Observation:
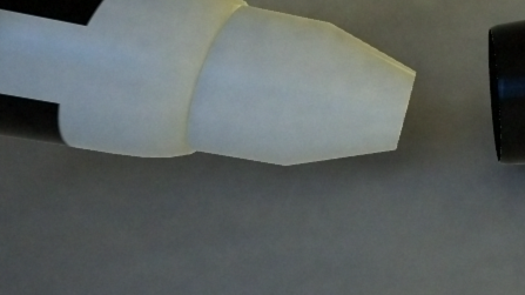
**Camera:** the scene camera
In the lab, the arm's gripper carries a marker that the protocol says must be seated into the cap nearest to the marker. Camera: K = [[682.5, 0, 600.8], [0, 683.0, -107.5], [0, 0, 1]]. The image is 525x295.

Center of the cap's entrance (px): (496, 93)
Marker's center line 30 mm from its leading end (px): (100, 52)
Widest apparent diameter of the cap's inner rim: 134 px
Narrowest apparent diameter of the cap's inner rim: 9 px
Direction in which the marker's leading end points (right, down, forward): [0.95, 0.25, 0.18]
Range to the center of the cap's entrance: 8.2 cm
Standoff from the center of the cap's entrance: 10 mm
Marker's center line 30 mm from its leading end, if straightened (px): (82, 149)
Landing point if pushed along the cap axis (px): (499, 98)
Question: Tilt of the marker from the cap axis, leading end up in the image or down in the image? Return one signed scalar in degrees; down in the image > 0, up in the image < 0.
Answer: 17
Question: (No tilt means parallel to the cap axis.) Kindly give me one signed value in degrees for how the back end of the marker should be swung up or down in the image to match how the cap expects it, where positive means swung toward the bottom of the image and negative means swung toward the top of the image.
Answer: +17°
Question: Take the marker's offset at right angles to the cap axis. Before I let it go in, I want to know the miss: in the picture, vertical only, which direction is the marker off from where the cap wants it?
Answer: Down
